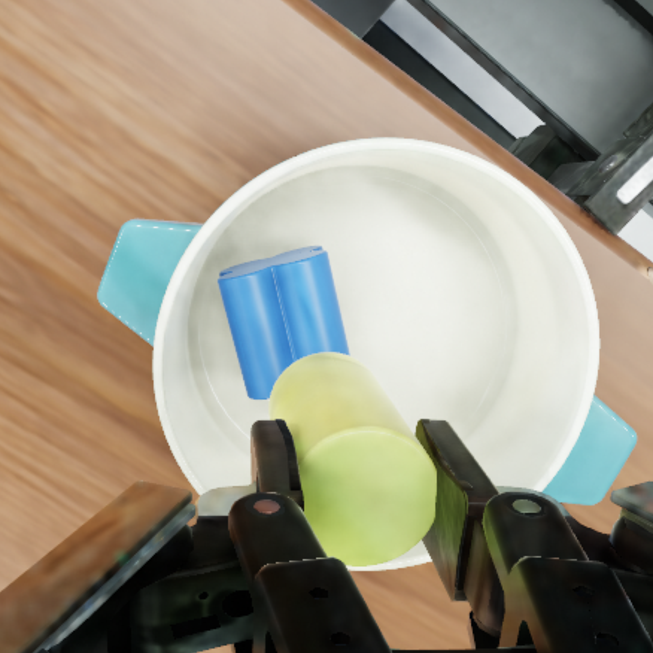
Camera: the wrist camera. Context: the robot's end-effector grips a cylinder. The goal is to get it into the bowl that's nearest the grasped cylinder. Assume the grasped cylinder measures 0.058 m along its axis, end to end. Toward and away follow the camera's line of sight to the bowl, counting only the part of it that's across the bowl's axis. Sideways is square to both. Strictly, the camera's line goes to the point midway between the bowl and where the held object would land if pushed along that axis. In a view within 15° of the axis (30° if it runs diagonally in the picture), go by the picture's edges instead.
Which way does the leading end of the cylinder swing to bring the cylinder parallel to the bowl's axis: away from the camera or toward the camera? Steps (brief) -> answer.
Leading end at [325, 406]
50 mm back along its center line: [357, 483]
If it were straight, that would be at [348, 475]
The difference has a component of 11.2 px away from the camera
At about 4.57 px/mm, that's 11.2 / 4.57 = 2.5 mm
Its tail end leans asin(2.5 / 50) = 3° that way, so its leading end points toward the camera
Answer: Away
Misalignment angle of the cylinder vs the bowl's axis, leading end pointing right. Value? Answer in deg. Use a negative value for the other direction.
-1
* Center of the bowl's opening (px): [373, 372]
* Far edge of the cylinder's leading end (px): [348, 453]
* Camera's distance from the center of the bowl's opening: 22.9 cm
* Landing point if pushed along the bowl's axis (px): [319, 389]
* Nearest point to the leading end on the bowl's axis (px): [383, 388]
